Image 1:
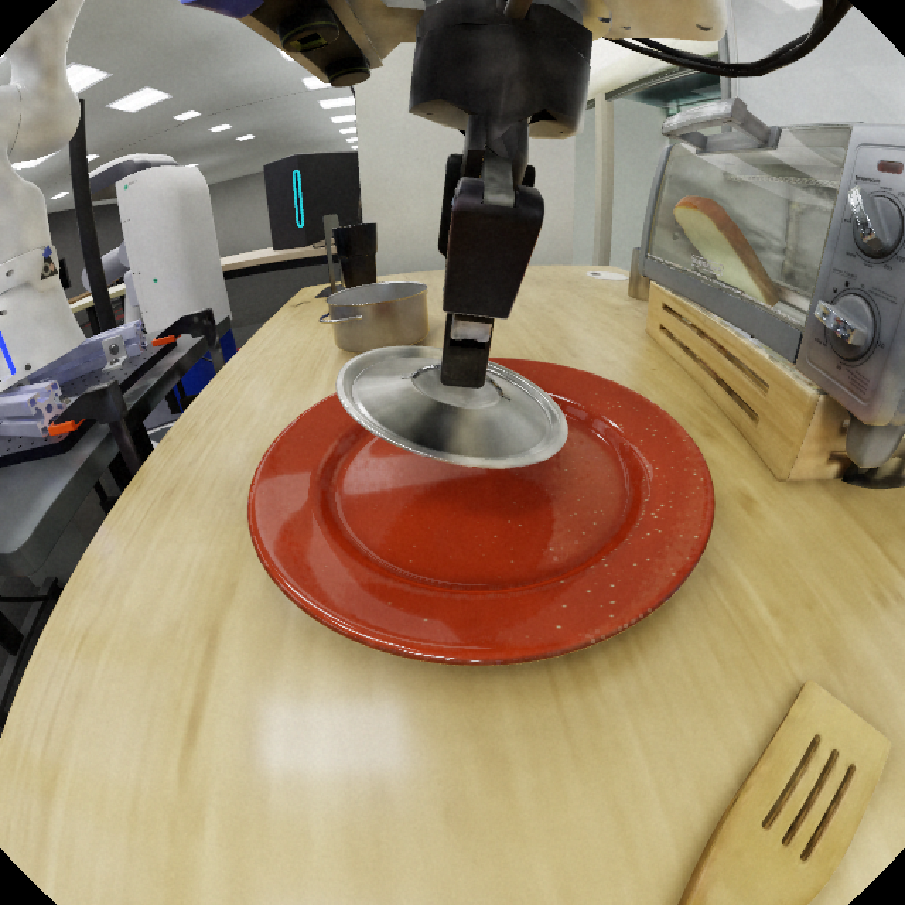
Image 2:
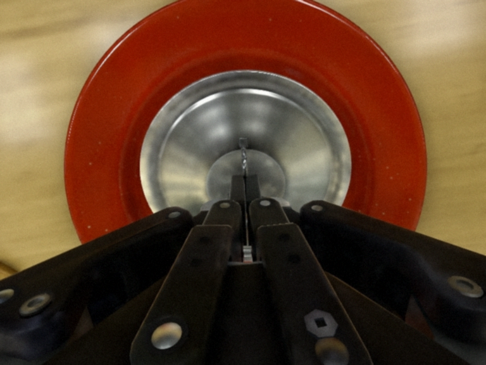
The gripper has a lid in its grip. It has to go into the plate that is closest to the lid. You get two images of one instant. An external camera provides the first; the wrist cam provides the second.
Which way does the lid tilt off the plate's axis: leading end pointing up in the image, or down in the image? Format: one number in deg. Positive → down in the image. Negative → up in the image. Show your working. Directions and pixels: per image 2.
Leading end at (245, 179)
20 mm back along its center line: (245, 196)
If it were straight, that would be at (245, 186)
The difference has a component of 10.4 px down in the image
At about 1.85 px/mm, that's 10.4 / 1.85 = 5.6 mm
Its tail end leans asin(5.6 / 20) = 16° that way, so its leading end points up in the image
So: -16
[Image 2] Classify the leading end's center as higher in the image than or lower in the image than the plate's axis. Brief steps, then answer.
Leading end at (245, 179), plate at (245, 191)
Gap along the axis ≈ 25.3 mm
Pushed straight in, it lands at (245, 173)
Its miss has a component of 18.3 px up in the image
Scale that way ≈ 1.4 px/mm
Offset = 18.3 / 1.4 = 13.1 mm
So: Higher
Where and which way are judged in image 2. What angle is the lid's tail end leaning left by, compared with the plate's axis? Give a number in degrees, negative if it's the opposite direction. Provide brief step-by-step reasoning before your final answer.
Leading end at (245, 179)
20 mm back along its center line: (245, 196)
If it were straight, that would be at (245, 186)
The difference has a component of 0.5 px right
At about 1.9 px/mm, that's 0.5 / 1.9 = 0.3 mm
Its tail end leans asin(0.3 / 20) = 1° that way, so its leading end points left
So: -1
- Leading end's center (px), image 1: (453, 401)
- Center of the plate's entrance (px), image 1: (479, 441)
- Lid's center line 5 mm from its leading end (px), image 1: (455, 393)
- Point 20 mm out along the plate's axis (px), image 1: (478, 409)
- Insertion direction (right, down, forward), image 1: [0.06, 0.82, 0.56]
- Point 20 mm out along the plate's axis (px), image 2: (245, 198)
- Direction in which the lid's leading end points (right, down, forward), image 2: [-0.01, -0.46, 0.89]
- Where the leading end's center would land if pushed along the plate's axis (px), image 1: (455, 442)
